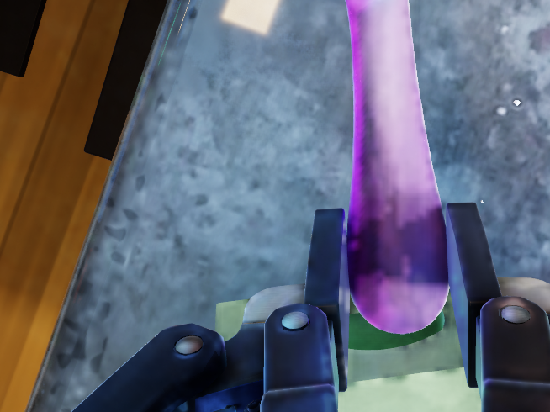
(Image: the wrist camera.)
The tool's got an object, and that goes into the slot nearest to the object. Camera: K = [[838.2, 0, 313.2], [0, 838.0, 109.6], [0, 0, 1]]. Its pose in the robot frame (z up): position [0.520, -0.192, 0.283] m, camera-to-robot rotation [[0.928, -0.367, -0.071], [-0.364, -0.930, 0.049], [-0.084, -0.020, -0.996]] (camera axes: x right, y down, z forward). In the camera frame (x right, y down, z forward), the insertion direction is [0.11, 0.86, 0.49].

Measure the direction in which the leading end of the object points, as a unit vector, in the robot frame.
[-0.27, -0.91, -0.30]
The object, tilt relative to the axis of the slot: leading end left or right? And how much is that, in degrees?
0°
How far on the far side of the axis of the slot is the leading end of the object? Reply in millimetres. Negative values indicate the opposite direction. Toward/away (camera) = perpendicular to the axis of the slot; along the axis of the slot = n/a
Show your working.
Leading end at (405, 327), slot at (386, 328)
Gap along the axis ≈ 4.9 mm
Pushed straight in, it lands at (406, 342)
Its miss has a component of 15.7 px closer to the camera
Scale that way ≈ 3.05 px/mm
Offset = 15.7 / 3.05 = 5.1 mm
=> -5.1
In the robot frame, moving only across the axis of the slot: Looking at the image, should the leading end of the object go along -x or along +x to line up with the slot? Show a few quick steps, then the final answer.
Move right ≈ -4.6 mm, along [0.96, -0.28, -0.01]
Move farther from the camera ≈ 5.1 mm, along [0.14, 0.50, -0.85]
x: -4.6 × 0.96 + 5.1 × 0.14 = -3.7 mm
=> -x
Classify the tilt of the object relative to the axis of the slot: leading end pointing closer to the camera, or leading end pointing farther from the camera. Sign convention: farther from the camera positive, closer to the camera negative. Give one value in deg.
-14
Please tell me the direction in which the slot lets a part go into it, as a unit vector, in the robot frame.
[-0.24, -0.82, -0.52]
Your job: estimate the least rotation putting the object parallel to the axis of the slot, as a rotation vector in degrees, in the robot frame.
[13, -4, 0]
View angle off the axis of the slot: 45°
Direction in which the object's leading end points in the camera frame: [0.11, 0.95, 0.28]
